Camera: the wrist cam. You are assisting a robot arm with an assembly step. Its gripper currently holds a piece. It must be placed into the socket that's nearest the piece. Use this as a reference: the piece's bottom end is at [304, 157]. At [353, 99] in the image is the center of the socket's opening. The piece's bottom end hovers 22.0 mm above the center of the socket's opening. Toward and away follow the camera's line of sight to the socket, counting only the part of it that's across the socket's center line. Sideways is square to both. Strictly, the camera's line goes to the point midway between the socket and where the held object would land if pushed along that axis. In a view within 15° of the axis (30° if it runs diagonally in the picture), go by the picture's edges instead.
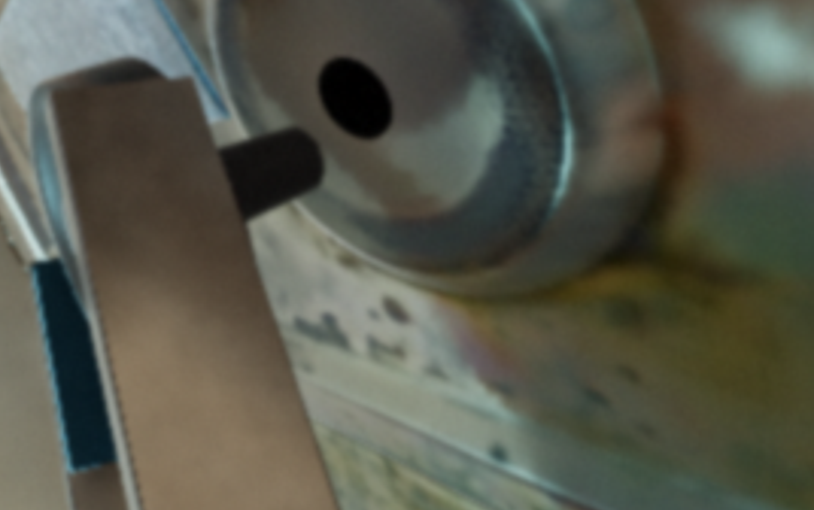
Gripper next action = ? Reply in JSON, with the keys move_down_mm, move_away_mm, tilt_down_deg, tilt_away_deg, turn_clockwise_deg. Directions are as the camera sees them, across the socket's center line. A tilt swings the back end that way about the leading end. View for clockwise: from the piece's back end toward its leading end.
{"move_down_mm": -4.6, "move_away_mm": 1.6, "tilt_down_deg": 11, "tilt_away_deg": -1, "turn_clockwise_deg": 0}
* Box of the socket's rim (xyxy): [318, 57, 392, 138]
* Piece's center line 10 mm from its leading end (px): [267, 171]
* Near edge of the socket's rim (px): [381, 79]
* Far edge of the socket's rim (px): [329, 116]
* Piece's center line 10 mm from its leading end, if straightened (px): [272, 179]
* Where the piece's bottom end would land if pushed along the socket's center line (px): [369, 112]
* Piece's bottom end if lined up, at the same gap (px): [288, 142]
